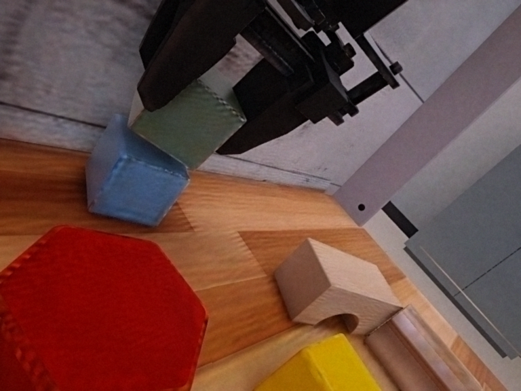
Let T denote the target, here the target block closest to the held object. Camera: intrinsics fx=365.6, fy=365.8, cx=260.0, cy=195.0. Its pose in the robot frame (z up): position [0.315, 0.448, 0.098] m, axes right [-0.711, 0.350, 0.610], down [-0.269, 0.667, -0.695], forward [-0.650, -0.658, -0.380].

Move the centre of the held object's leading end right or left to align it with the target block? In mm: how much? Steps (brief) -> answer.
Leading end at [163, 131], target block at [153, 145]
Gap along the axis ≈ 7.6 mm
Pushed straight on, it lands at [154, 145]
Its miss has a component of 0.0 px right
Scale that way ≈ 2.61 px/mm
Offset = 0.0 / 2.61 = 0.0 mm
So: 0.0 mm

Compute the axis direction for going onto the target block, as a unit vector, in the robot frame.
[0.00, 0.00, -1.00]

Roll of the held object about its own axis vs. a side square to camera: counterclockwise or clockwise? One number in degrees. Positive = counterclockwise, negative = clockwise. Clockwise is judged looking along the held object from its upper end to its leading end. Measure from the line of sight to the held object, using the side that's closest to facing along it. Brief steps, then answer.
Across its leading end, its midline runs from [130, 108] to [193, 151]
Square to the camera, that would run from [133, 103] to [191, 157]
So it's rolled about 18° counterclockwise
So: 18

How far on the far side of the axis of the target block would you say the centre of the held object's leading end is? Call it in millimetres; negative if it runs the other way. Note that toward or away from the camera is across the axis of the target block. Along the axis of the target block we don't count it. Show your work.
Leading end at [163, 131], target block at [153, 145]
Gap along the axis ≈ 7.6 mm
Pushed straight on, it lands at [154, 145]
Its miss has a component of 0.2 px farther from the camera
Scale that way ≈ 1.1 px/mm
Offset = 0.2 / 1.1 = 0.2 mm
So: 0.2

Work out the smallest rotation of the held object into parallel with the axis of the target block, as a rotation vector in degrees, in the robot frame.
[5, 7, 0]

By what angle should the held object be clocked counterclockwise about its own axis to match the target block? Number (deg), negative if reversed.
11

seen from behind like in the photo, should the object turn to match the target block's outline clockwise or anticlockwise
anticlockwise

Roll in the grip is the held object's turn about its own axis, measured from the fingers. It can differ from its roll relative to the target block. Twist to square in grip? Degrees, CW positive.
-11°

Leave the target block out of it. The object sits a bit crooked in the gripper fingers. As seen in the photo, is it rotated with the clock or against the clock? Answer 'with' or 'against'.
with

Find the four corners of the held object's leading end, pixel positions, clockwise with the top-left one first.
[134, 91], [192, 133], [194, 172], [126, 128]

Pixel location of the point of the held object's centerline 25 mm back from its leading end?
[205, 86]

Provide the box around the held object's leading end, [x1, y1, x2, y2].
[126, 91, 194, 172]

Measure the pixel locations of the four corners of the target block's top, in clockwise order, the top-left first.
[115, 111], [178, 138], [192, 180], [122, 155]

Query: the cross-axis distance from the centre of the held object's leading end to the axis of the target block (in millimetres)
0.2 mm
